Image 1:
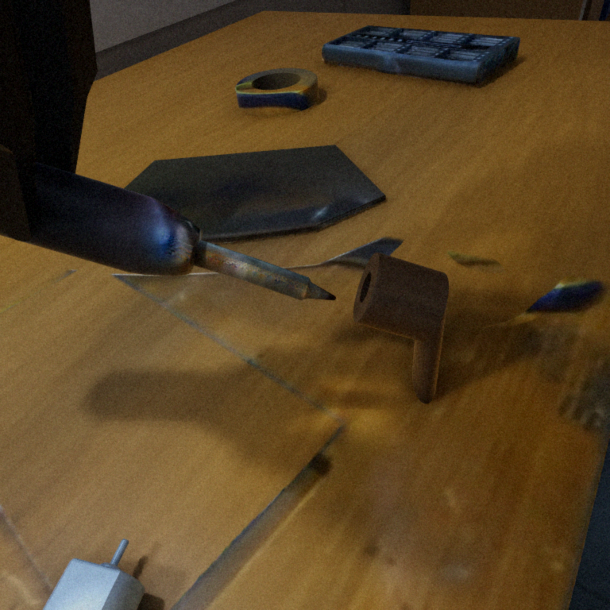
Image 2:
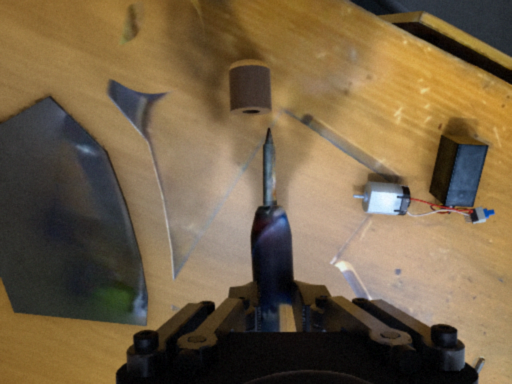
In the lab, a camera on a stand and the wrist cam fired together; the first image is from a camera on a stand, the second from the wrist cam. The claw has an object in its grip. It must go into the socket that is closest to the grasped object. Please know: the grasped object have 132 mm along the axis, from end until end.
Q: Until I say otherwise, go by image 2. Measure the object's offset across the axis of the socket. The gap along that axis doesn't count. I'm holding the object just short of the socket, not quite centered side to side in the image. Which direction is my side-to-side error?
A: Rightward.
